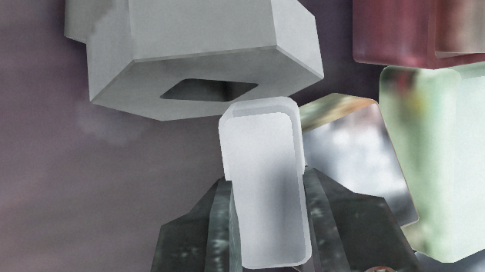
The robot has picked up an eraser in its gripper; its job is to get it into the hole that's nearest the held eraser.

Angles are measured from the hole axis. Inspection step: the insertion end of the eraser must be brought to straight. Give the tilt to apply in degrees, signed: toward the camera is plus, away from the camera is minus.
-26.0°

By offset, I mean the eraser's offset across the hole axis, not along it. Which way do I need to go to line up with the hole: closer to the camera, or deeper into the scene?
Deeper into the scene.

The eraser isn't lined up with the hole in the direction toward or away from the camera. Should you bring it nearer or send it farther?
Farther

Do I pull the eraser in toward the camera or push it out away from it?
Push it out away from the camera, 15.5 mm.

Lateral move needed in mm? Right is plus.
-12.2 mm

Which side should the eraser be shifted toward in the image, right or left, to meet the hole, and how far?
Left, 12.2 mm
